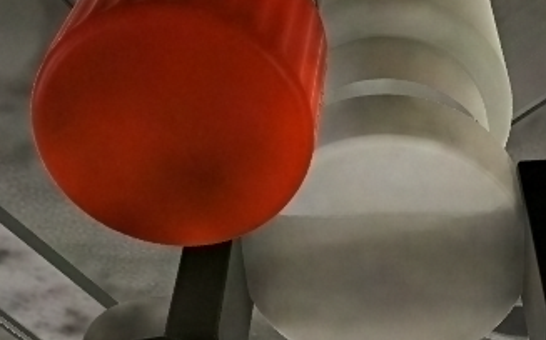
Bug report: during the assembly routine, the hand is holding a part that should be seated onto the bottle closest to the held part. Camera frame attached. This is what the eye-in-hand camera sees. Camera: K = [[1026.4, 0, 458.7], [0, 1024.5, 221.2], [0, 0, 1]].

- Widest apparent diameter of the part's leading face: 278 px
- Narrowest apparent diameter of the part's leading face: 227 px
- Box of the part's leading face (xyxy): [246, 92, 523, 320]
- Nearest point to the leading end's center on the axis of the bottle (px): (386, 230)
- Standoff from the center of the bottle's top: 17.0 mm
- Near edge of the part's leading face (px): (384, 91)
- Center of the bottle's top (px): (385, 177)
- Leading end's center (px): (386, 214)
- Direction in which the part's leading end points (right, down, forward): [-0.07, -0.57, 0.82]
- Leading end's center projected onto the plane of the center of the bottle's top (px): (385, 162)
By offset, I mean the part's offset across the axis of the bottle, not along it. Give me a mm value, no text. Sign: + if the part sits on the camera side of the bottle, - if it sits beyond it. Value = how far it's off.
3.3
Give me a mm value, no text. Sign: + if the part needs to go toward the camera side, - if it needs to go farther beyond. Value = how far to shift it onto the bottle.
-3.3
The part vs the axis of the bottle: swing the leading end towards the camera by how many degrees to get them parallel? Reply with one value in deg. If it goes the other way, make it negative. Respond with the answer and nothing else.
0
